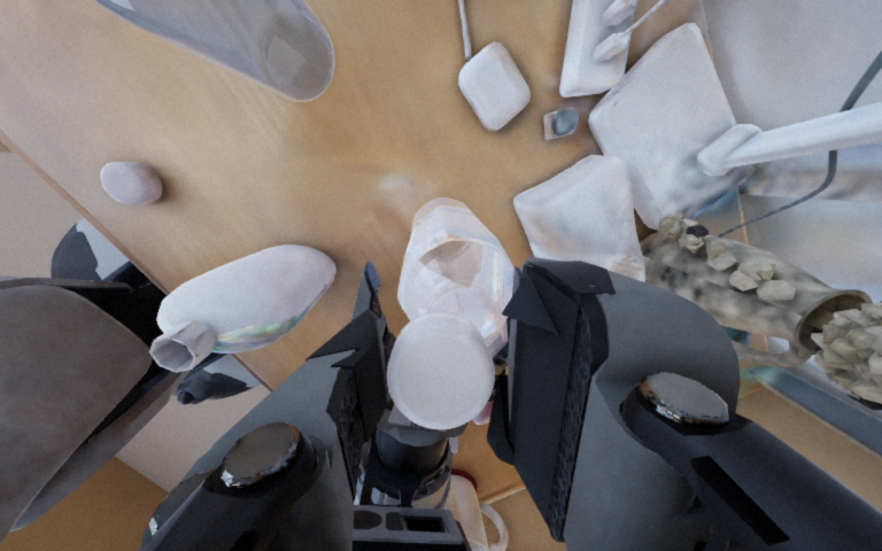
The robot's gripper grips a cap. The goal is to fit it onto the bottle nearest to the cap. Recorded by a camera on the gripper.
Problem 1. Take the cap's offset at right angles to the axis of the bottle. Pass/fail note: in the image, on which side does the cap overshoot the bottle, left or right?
Left

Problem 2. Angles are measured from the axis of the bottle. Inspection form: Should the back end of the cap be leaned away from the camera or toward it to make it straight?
The back end should be leaned 18° away from the camera.

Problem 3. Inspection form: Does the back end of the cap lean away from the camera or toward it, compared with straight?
The back end leans 18° toward the camera.

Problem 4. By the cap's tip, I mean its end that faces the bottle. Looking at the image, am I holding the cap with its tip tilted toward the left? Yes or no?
Yes
